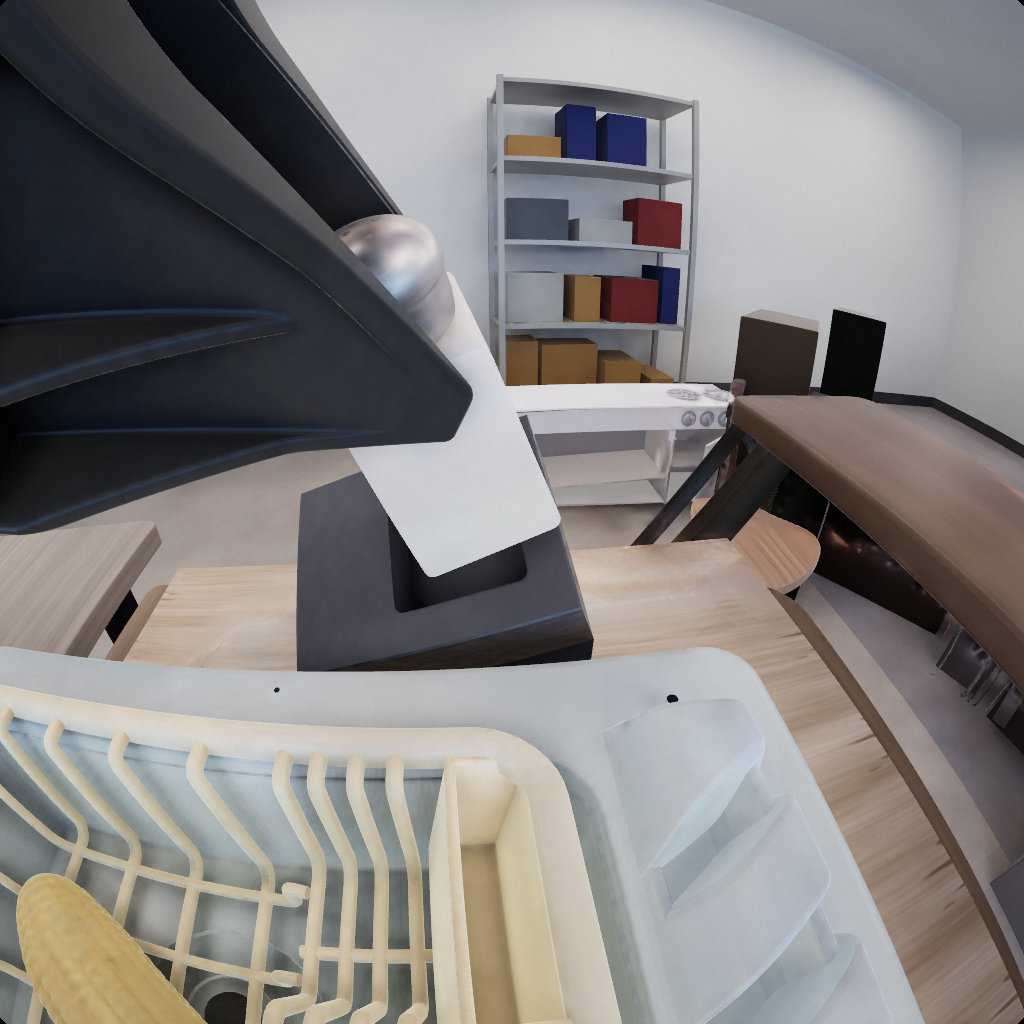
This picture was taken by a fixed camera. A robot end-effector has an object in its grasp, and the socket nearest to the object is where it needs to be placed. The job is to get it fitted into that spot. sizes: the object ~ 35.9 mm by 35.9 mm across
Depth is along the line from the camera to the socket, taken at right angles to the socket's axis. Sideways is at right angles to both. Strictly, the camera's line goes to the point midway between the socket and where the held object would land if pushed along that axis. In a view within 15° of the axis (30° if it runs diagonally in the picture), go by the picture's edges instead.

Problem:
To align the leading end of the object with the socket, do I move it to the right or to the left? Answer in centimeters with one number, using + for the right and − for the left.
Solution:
-1.19
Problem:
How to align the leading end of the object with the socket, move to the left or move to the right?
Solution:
left
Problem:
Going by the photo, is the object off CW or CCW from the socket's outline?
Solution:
It's off 7° CCW.
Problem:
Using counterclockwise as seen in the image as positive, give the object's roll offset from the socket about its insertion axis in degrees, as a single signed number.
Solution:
7
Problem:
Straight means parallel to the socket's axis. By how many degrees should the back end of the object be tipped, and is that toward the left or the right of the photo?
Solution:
2°, toward the left.
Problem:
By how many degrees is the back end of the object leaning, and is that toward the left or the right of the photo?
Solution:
2°, toward the right.
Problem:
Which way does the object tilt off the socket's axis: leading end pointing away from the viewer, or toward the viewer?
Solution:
away
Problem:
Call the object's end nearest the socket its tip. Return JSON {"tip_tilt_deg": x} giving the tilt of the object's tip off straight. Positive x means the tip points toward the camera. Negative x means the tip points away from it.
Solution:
{"tip_tilt_deg": -3}
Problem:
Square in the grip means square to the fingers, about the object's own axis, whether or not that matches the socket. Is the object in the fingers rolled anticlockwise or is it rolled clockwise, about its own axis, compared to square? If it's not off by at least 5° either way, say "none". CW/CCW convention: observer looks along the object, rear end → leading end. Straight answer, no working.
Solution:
anticlockwise
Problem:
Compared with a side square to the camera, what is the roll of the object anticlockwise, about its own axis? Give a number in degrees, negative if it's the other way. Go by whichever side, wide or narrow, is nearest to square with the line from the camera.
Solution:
-8
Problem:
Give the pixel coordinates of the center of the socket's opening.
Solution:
(450, 536)
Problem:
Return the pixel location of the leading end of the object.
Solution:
(475, 496)
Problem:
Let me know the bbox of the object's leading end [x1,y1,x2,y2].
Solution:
[400, 422, 564, 581]
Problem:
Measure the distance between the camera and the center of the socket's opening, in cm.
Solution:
14.8 cm
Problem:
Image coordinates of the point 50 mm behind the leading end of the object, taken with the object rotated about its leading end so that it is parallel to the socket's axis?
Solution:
(391, 357)
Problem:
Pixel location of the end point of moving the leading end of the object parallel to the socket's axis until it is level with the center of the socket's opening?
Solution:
(495, 529)
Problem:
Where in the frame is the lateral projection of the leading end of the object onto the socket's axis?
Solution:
(426, 504)
